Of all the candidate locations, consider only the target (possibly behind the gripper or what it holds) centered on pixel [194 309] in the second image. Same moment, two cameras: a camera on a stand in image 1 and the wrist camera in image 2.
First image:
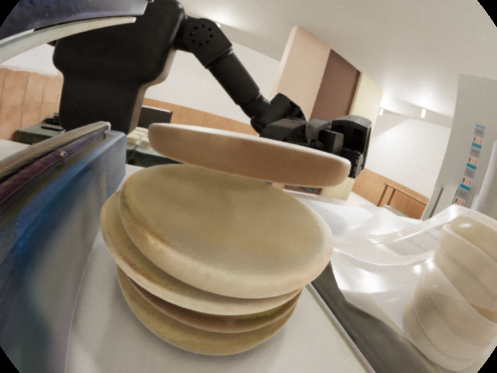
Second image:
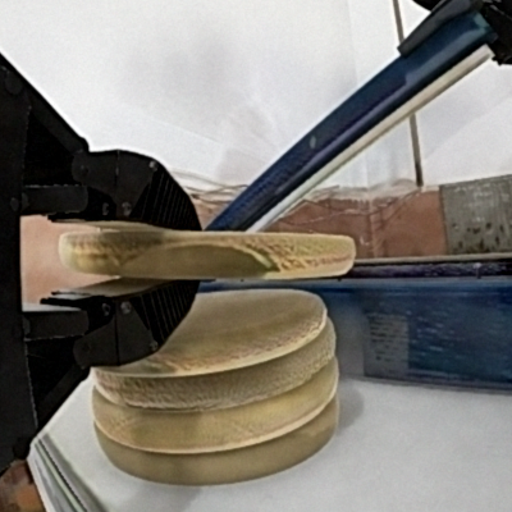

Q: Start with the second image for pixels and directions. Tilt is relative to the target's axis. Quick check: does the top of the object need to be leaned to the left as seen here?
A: Yes.
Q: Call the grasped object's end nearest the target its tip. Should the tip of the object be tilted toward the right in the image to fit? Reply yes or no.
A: yes
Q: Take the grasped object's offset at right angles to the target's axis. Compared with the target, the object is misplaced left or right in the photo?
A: Right
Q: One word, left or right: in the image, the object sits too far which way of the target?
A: right
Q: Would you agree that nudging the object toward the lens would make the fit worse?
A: Yes
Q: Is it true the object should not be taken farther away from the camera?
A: No
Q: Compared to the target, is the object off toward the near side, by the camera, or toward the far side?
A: Toward the near side, 24.9 mm.
